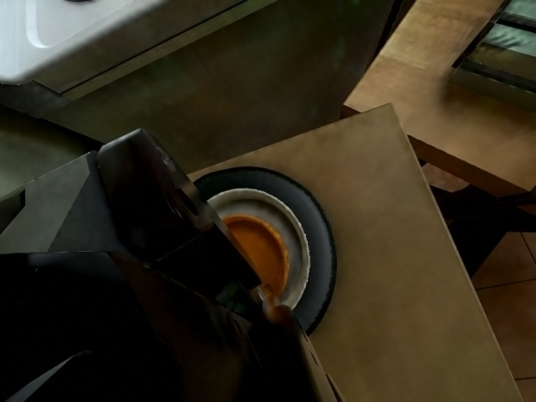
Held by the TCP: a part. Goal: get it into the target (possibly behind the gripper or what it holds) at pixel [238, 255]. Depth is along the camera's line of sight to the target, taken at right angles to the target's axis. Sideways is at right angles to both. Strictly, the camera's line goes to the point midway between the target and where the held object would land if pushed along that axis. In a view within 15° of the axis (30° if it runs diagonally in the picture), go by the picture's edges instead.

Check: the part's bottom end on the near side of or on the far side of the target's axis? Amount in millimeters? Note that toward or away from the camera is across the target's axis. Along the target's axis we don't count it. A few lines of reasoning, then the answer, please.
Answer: Leading end at (244, 261), target at (238, 255)
Gap along the axis ≈ 4.6 mm
Pushed straight in, it lands at (247, 259)
Its miss has a component of 6.0 px to the near side
Scale that way ≈ 1.4 px/mm
Offset = 6.0 / 1.4 = 4.3 mm
So: 4.3 mm to the near side
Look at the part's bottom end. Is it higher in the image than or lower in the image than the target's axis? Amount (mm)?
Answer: 4.8 mm lower
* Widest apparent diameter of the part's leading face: 93 px
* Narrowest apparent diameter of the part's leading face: 84 px
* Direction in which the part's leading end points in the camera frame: [0.24, 0.12, 0.96]
